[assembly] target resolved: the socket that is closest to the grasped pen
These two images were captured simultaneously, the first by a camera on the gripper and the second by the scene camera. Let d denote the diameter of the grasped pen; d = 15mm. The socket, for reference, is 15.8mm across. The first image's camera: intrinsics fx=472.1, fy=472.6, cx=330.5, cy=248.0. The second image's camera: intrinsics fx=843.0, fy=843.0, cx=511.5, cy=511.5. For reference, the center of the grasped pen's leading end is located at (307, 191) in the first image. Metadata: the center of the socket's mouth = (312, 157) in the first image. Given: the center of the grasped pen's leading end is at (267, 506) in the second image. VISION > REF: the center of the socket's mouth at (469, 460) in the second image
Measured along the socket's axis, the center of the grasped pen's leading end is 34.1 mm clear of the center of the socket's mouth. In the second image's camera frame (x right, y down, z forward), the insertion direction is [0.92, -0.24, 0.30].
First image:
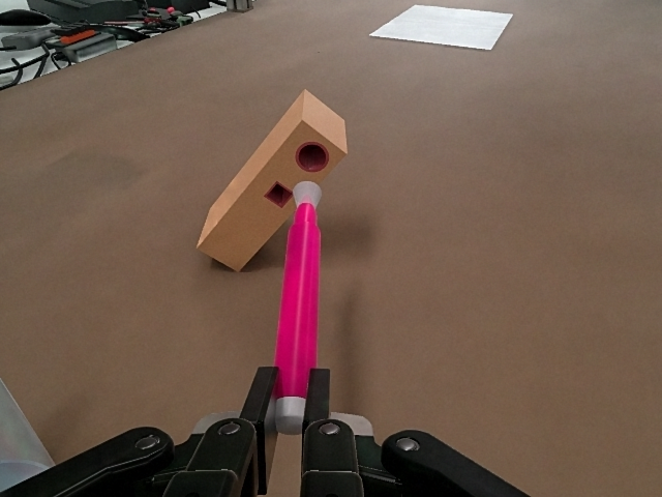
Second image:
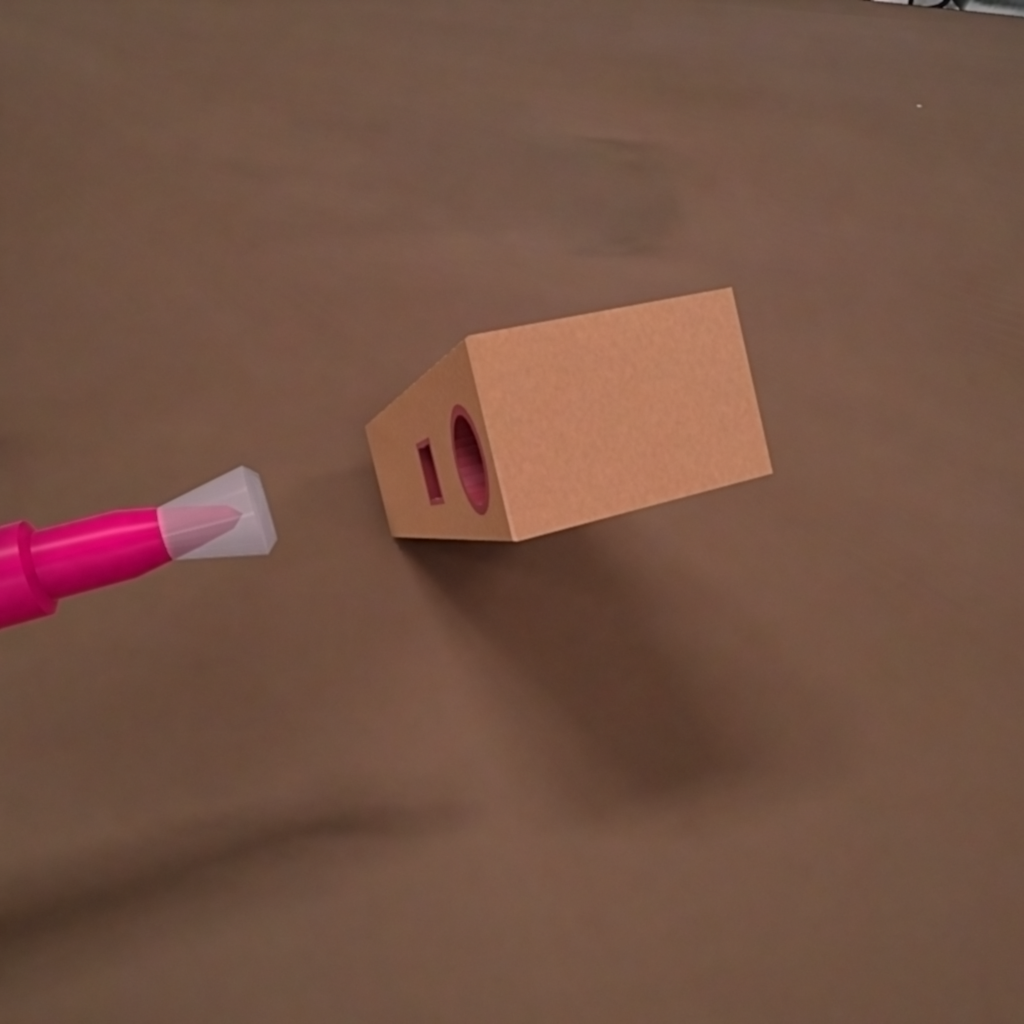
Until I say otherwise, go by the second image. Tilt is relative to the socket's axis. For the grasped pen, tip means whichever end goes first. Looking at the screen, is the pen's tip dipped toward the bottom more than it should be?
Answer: No

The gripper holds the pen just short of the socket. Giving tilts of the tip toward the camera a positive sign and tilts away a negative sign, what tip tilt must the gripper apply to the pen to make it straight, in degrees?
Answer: -3°

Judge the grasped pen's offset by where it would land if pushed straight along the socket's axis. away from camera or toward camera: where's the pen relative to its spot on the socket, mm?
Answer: away from camera, 2.9 mm
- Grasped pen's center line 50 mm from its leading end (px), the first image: (303, 255)
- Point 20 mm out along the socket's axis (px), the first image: (311, 174)
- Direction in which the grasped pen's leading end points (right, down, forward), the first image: [0.00, -0.66, 0.75]
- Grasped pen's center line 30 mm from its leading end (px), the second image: (73, 558)
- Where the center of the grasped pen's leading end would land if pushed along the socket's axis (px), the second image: (464, 461)
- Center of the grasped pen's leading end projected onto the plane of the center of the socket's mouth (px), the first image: (309, 160)

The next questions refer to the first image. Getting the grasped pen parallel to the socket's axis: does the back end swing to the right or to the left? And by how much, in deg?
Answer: 0 degrees
